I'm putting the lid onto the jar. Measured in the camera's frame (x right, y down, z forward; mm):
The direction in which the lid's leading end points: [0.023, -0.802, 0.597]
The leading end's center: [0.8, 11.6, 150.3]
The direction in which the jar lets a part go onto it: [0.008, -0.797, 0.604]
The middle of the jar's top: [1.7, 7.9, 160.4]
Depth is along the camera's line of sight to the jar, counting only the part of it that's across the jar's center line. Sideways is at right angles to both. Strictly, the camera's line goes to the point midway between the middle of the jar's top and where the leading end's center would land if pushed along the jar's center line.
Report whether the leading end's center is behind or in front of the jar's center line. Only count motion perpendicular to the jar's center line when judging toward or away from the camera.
in front
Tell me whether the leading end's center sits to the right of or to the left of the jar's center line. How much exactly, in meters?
0.0008 m left
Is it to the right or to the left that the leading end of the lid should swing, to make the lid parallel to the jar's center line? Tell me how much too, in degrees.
1 degree left
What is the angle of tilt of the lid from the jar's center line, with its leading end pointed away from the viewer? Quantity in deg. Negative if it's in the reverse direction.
0
